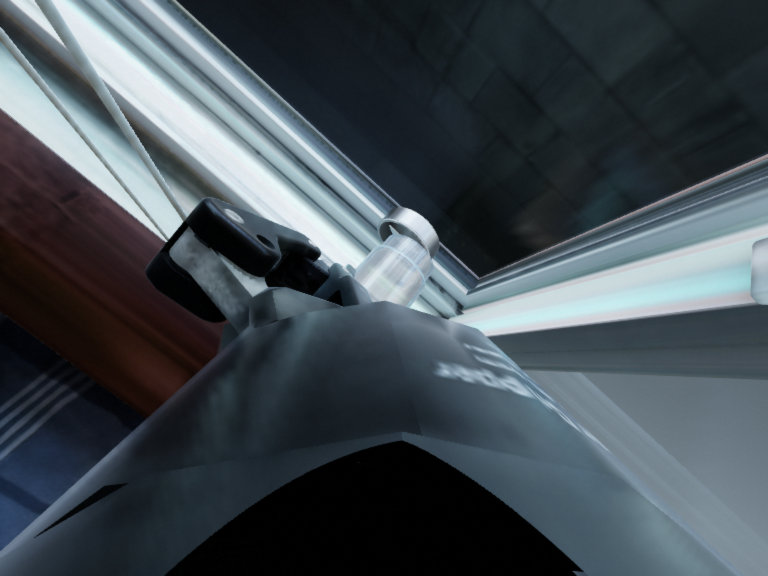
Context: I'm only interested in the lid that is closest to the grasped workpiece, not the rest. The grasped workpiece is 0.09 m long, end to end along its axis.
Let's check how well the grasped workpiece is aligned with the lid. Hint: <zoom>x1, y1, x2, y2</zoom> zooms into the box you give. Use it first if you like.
<zoom>340, 190, 470, 320</zoom>
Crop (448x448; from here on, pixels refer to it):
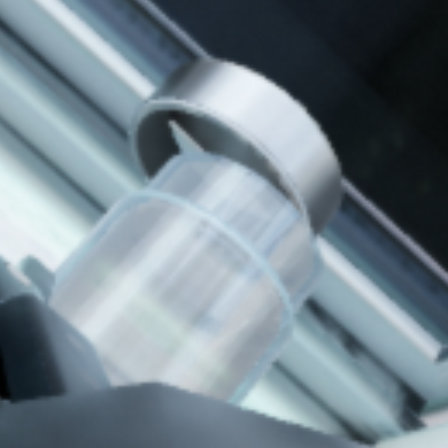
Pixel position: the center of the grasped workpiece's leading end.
(240, 226)
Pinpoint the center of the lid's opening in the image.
(214, 189)
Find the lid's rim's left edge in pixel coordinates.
(137, 123)
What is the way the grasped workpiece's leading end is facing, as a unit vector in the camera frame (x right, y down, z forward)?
[0.59, -0.72, 0.35]
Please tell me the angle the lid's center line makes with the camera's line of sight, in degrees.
61°
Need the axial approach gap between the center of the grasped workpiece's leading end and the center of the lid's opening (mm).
3 mm
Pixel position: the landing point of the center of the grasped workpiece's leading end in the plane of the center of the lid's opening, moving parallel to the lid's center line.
(248, 216)
